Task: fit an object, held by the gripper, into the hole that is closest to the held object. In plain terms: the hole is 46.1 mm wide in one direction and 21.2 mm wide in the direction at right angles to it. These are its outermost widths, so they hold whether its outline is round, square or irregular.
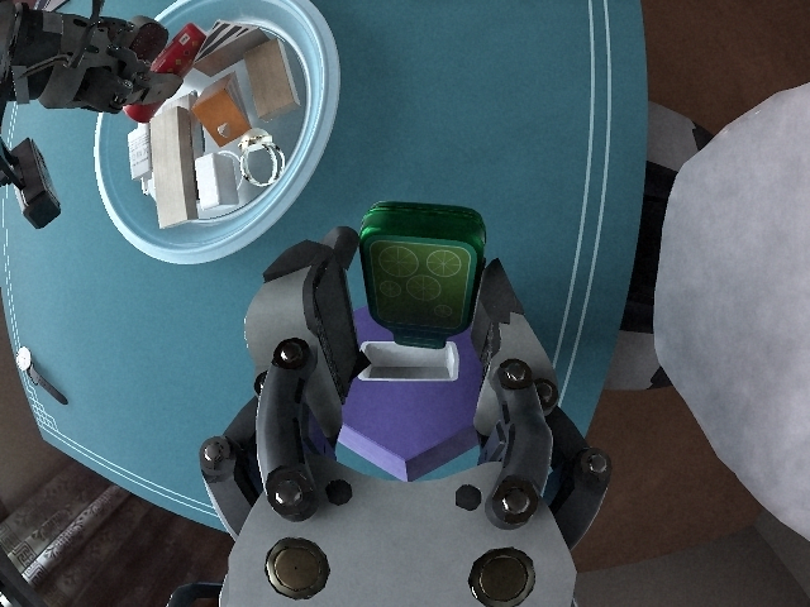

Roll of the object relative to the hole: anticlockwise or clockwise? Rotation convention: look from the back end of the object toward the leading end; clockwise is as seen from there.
Clockwise
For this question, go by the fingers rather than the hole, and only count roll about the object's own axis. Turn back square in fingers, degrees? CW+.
-6°
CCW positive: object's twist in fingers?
-6°
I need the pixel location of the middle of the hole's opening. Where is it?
(408, 360)
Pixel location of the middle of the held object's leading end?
(421, 334)
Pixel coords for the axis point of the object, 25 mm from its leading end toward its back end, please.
(422, 297)
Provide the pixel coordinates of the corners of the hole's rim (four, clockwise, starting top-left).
(364, 343), (452, 343), (455, 378), (360, 378)
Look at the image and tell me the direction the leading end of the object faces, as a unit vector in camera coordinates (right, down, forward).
[0.03, 0.66, 0.75]
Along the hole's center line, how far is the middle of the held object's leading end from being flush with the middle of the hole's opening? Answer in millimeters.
22.0 mm
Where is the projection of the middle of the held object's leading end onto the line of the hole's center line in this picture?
(406, 334)
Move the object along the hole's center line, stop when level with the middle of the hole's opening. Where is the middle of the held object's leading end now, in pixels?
(421, 360)
